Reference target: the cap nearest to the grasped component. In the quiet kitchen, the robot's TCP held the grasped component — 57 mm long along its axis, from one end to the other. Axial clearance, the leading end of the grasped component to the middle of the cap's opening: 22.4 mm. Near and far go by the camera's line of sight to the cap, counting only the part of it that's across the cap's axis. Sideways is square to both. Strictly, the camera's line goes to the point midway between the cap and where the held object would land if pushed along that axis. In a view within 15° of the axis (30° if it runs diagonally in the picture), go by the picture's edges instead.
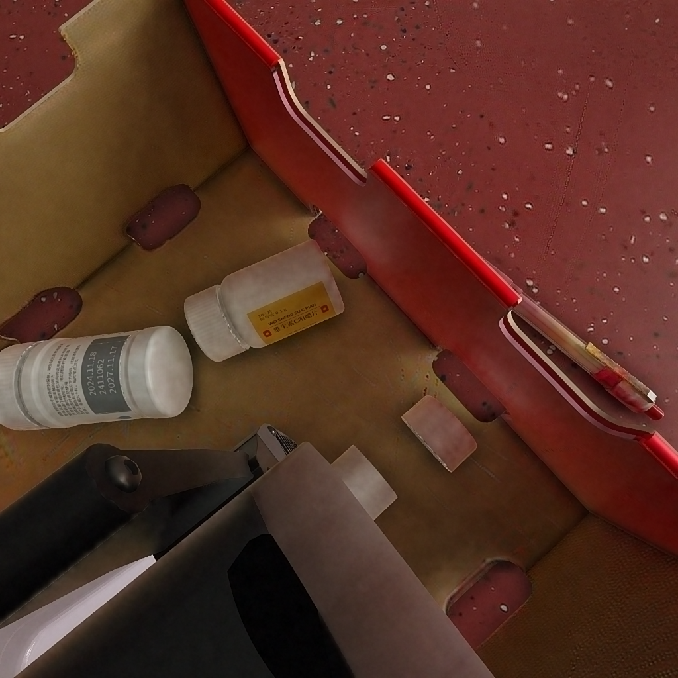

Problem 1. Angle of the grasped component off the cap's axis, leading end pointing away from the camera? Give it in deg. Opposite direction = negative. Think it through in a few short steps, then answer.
If it were straight, the grasped component would be seen about 96° from end-on
It's seen about 87° from end-on
Its rear end leans 96 - 87 = 9° closer to the camera, so its leading end points farther from the camera
Final answer: 9
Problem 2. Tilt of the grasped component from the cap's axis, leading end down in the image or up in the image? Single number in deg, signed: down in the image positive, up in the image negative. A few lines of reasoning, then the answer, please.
Leading end at [374, 470]
10 mm back along its center line: [355, 488]
If it were straight, that would be at [355, 487]
The difference has a component of 0.5 px down in the image
At about 2.67 px/mm, that's 0.5 / 2.67 = 0.2 mm
Its rear end leans asin(0.2 / 10) = 1° that way, so its leading end points up in the image
Final answer: -1
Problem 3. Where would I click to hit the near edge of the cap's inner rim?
[426, 443]
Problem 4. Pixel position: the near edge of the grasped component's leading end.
[375, 468]
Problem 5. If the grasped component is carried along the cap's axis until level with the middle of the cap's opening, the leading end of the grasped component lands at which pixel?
[416, 432]
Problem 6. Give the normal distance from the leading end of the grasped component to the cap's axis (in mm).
15.2
